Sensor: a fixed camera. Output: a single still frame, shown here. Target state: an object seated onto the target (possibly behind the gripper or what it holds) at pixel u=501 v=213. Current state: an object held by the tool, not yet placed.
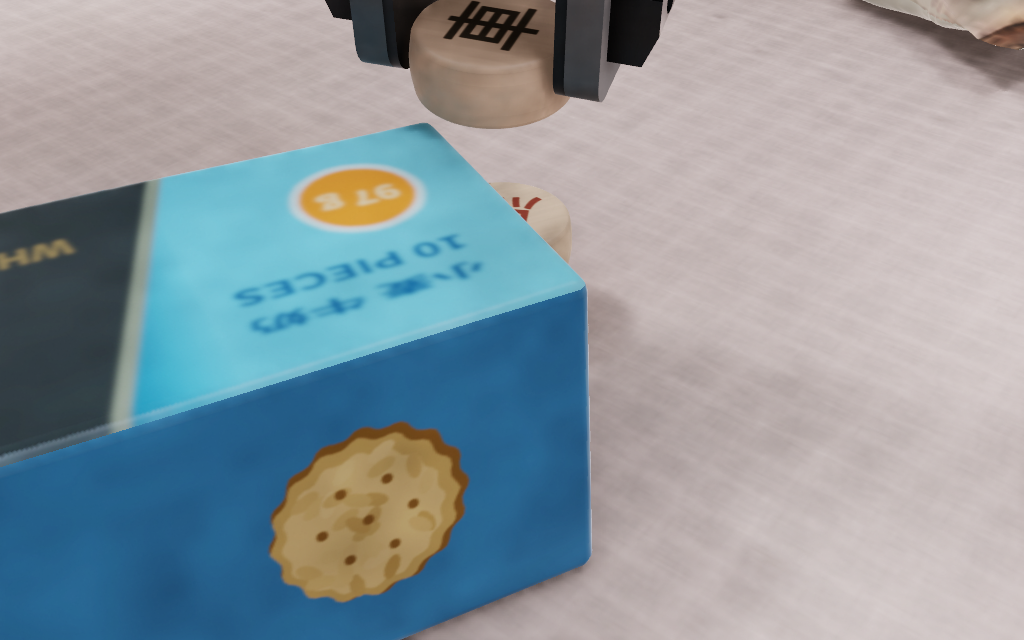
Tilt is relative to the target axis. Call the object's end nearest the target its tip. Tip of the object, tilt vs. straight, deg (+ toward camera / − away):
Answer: -6°
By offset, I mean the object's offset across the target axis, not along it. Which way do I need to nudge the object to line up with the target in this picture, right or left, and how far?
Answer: Right, 1.3 mm
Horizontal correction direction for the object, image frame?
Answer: right
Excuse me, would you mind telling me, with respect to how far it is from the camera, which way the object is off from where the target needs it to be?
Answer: Too near the camera
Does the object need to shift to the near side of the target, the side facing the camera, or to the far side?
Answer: far
